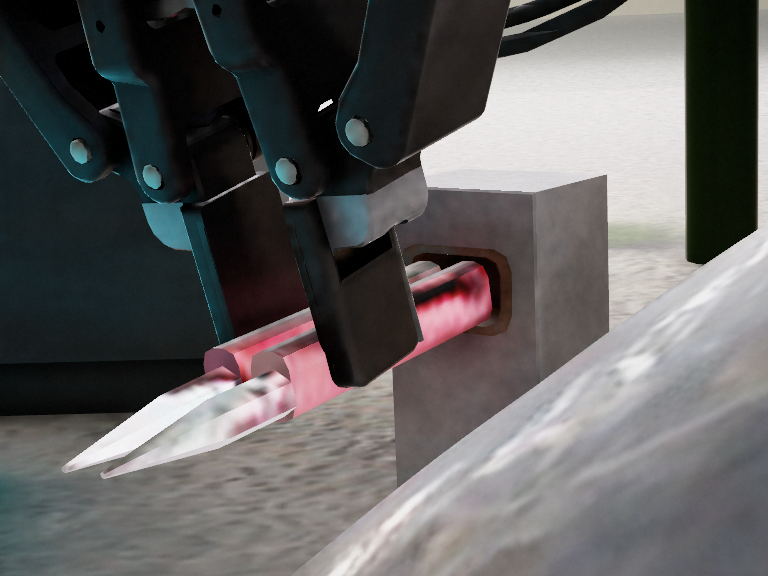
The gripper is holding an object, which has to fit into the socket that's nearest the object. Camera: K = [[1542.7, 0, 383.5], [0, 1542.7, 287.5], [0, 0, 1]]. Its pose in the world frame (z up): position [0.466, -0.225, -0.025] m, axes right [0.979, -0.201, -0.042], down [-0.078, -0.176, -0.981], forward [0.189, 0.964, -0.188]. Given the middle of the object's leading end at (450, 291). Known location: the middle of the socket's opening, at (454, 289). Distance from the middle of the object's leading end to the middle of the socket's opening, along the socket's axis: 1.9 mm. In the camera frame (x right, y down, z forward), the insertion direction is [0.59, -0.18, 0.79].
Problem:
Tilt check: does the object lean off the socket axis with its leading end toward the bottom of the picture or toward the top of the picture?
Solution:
Up

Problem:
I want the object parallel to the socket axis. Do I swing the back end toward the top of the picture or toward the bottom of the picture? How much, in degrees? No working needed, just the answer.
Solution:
Up, 5 degrees

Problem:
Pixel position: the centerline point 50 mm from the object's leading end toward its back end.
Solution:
(296, 363)

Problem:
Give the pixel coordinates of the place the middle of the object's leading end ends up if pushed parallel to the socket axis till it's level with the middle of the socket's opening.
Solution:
(455, 289)

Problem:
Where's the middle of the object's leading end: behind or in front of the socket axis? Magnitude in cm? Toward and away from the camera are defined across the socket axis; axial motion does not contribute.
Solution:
In front, 0.02 cm

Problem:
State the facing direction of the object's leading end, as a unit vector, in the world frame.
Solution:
[0.77, 0.63, 0.11]

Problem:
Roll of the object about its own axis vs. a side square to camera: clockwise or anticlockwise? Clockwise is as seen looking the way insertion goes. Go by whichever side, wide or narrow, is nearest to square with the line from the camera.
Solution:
Clockwise

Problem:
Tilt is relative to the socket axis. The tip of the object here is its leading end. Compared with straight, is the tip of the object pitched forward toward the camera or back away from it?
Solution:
The tip is pitched forward toward the camera.

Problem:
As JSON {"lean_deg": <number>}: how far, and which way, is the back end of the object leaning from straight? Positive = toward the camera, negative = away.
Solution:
{"lean_deg": -5}

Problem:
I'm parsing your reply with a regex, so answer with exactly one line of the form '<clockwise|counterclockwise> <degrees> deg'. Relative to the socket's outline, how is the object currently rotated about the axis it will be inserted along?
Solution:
counterclockwise 5 deg

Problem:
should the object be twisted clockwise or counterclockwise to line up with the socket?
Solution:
clockwise

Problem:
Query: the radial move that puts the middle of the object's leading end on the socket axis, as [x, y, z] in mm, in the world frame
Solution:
[-0.2, 0.2, 0.0]
